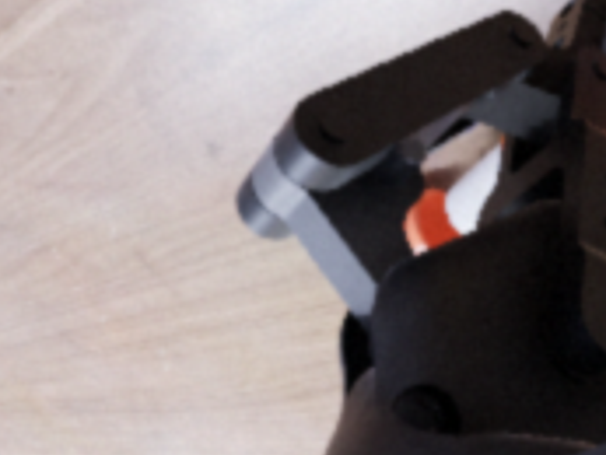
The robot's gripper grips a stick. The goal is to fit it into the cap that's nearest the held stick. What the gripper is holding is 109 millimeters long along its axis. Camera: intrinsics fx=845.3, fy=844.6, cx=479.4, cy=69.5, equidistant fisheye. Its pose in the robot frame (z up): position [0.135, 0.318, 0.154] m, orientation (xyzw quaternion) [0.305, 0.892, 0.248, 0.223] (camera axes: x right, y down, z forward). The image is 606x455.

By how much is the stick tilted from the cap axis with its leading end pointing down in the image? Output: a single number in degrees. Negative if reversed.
10
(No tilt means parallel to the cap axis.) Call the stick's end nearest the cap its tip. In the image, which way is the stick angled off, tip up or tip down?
Tip down
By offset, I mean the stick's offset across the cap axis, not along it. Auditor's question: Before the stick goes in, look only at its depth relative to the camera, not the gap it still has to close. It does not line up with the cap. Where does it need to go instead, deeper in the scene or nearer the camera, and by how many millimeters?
Deeper in the scene, 2.9 mm
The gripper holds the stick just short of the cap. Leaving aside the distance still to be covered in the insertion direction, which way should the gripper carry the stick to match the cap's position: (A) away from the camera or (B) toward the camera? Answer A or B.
A
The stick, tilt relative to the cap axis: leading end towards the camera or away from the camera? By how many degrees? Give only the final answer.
away, 9°
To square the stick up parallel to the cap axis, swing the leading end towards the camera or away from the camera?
towards
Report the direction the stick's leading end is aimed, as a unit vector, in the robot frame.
[0.97, 0.23, -0.03]
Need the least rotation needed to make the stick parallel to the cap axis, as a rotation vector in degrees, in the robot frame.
[0, -2, -14]
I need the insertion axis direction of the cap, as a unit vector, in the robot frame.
[1.00, 0.00, 0.00]
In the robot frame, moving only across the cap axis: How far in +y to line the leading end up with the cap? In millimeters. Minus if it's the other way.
1.0
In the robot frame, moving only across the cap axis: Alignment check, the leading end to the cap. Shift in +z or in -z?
-z
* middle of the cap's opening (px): (444, 225)
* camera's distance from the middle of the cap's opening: 26.4 cm
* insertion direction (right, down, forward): [-0.72, 0.44, 0.55]
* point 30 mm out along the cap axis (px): (515, 191)
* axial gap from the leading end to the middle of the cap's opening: 15.3 mm
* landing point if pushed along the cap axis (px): (439, 229)
